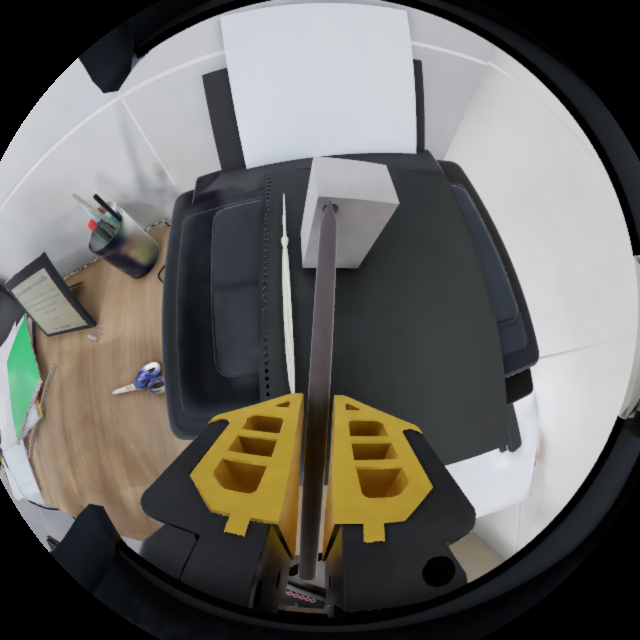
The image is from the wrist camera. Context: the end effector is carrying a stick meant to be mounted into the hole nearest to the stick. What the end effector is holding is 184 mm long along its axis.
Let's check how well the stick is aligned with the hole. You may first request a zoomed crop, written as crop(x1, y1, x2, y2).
crop(290, 170, 390, 270)
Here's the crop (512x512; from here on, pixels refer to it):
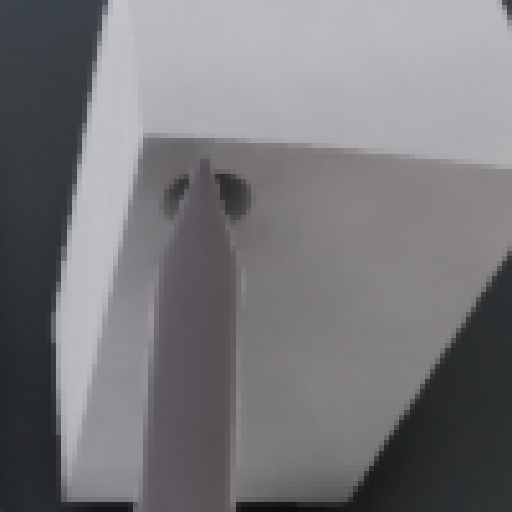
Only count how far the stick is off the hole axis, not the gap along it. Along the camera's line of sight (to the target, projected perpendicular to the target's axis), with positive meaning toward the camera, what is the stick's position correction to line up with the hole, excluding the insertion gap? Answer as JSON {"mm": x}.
{"mm": -8.7}
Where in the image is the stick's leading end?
[204, 159]
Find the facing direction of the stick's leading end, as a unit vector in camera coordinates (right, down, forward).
[0.06, -0.97, 0.25]
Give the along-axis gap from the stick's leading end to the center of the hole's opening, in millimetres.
1.6 mm
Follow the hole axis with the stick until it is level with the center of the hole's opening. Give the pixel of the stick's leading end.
[202, 147]
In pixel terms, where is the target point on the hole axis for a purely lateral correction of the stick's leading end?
[208, 213]
